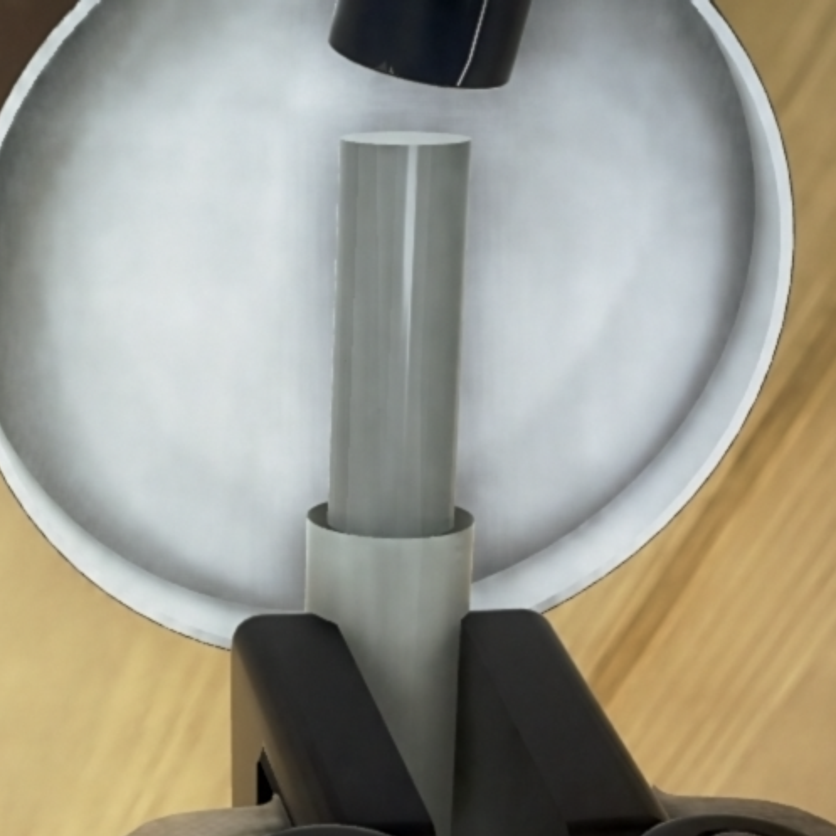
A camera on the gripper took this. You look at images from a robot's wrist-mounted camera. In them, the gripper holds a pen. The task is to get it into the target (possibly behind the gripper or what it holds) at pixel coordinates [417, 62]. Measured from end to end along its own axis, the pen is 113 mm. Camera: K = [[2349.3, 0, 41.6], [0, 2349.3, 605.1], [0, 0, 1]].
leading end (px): (405, 138)
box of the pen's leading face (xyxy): [339, 131, 471, 144]
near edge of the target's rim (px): (413, 79)
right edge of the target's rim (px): (495, 79)
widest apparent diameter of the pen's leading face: 132 px
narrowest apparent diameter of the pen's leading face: 13 px
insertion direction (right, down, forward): [0.17, -0.88, -0.45]
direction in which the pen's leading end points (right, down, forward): [-0.01, -0.96, -0.29]
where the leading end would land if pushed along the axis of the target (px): (425, 57)
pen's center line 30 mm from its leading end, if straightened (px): (306, 530)
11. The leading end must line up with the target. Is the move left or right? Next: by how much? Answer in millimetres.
left, 0.4 mm
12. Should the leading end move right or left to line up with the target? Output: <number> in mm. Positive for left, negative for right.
0.4
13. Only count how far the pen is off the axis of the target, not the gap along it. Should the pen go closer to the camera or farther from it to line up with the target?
Closer
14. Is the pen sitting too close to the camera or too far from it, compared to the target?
Too far
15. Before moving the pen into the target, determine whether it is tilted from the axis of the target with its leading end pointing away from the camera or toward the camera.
away
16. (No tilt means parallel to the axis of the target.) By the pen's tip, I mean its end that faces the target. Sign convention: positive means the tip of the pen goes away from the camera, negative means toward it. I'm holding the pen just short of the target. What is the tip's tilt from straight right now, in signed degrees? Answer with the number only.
8
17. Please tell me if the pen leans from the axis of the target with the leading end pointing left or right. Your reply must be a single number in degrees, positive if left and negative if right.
12
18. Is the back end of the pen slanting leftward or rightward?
It slants rightward.
